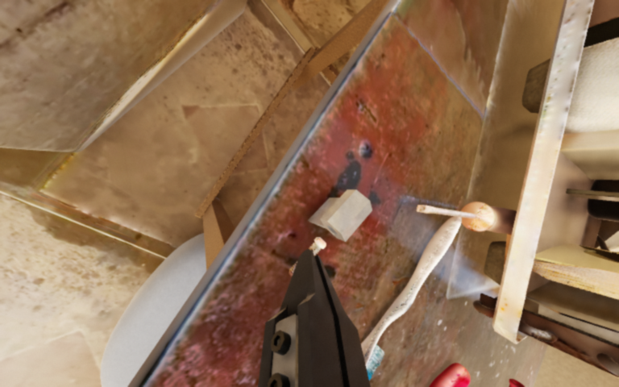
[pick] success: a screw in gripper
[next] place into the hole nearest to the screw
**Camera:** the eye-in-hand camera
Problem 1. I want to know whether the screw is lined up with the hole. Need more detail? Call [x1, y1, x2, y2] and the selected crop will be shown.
[250, 200, 350, 300]
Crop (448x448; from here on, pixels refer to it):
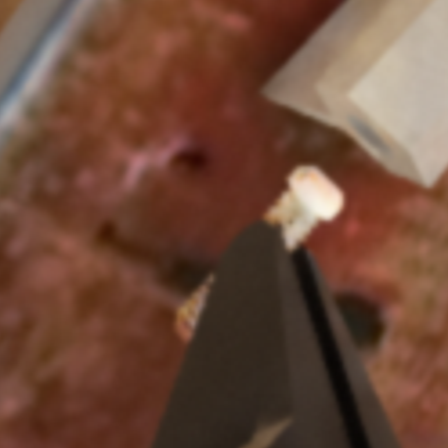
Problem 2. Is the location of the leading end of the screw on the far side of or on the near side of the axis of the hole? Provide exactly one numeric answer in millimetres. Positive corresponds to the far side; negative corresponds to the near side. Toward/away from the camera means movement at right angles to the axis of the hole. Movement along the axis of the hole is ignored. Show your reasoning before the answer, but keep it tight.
Leading end at (327, 179), hole at (369, 135)
Gap along the axis ≈ 7.4 mm
Pushed straight in, it lands at (370, 130)
Its miss has a component of 4.7 px to the near side
Scale that way ≈ 1.87 px/mm
Offset = 4.7 / 1.87 = 2.5 mm
So: -2.5
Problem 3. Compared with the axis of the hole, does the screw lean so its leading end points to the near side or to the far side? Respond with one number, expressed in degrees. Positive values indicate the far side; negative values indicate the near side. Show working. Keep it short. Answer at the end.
If it were straight, the screw would be seen about 81° from end-on
It's seen about 98° from end-on
Its tail end leans 98 - 81 = 17° to the far side, so its leading end points to the near side
So: -17
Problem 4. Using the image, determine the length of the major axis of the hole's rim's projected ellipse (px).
62 px
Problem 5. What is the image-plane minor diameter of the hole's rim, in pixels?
13 px
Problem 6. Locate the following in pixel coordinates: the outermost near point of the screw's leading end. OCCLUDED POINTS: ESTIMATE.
(324, 182)
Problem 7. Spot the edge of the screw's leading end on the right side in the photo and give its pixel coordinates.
(348, 199)
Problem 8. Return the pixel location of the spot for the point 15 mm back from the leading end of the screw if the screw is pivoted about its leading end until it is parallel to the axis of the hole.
(234, 283)
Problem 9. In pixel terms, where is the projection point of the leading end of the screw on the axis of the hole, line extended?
(327, 183)
